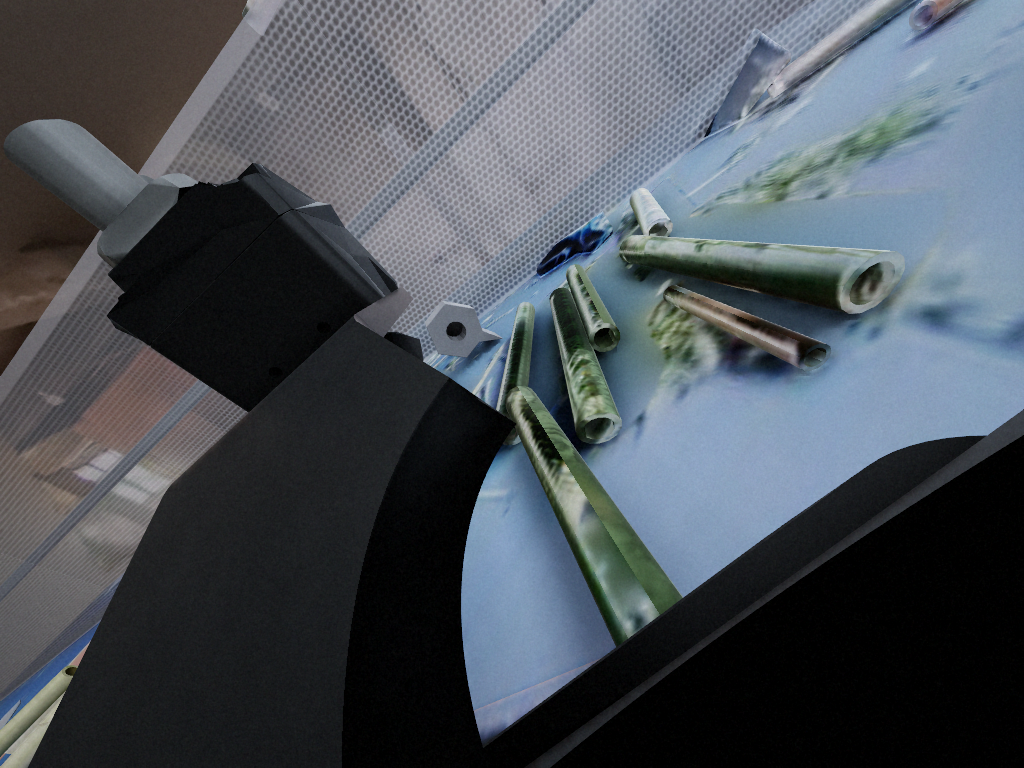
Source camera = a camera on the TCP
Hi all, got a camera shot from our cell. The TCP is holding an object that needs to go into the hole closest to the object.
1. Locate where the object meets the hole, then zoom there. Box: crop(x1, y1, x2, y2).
crop(400, 300, 590, 490)
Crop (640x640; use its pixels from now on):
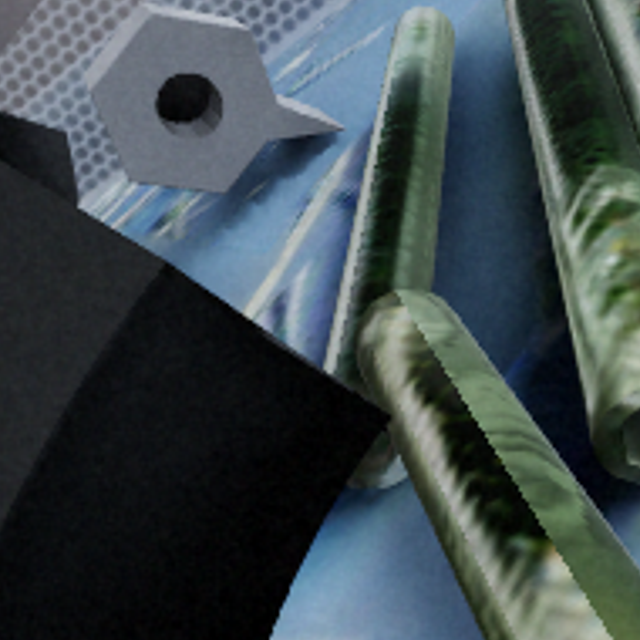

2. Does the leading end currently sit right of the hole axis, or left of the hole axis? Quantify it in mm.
17.8 mm right

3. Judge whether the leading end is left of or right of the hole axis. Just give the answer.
Right

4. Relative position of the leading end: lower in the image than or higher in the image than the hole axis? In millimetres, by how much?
15.1 mm lower

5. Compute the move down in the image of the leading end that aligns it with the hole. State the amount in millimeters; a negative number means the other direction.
-15.1

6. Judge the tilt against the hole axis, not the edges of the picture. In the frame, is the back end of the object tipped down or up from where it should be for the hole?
down

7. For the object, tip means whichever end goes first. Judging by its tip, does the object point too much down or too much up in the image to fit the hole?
up

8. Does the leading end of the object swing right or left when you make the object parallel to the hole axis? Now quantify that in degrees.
4° left

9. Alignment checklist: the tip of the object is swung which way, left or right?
right

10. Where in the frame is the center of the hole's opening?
[189, 106]

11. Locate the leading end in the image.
[407, 340]

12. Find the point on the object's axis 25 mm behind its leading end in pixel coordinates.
[438, 393]

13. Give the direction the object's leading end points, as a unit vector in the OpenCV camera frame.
[-0.22, -0.37, 0.90]

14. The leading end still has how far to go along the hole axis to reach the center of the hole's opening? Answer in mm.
Can't tell exactly when looking along the axis: probably 209 to 255 mm. A look from the side would settle it.

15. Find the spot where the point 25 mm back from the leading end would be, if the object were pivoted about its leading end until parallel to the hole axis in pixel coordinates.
[446, 386]

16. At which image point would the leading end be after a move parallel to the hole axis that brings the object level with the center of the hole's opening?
[234, 140]
